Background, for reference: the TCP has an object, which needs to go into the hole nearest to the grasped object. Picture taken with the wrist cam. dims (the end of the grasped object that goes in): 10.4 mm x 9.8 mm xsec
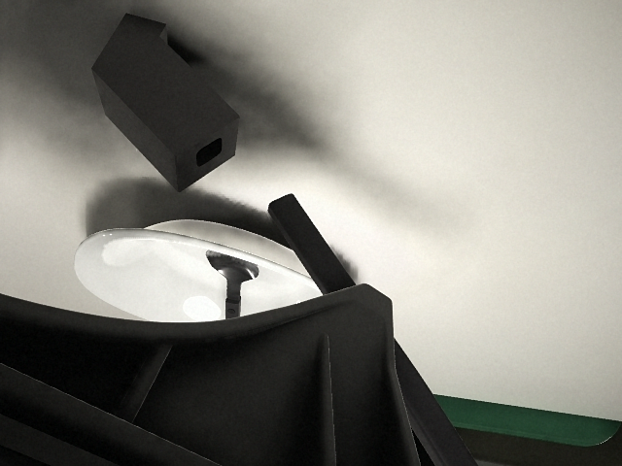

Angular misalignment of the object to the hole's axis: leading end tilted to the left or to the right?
Right

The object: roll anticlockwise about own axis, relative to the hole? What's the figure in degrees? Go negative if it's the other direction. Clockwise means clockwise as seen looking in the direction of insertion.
4

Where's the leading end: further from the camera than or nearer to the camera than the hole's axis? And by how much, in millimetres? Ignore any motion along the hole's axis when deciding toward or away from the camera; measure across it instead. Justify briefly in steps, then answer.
Leading end at (279, 200), hole at (209, 152)
Gap along the axis ≈ 31.2 mm
Pushed straight in, it lands at (219, 139)
Its miss has a component of 2.2 px nearer to the camera
Scale that way ≈ 1.21 px/mm
Offset = 2.2 / 1.21 = 1.8 mm
Answer: Nearer, 1.8 mm
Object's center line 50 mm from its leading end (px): (360, 323)
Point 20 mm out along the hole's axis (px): (246, 190)
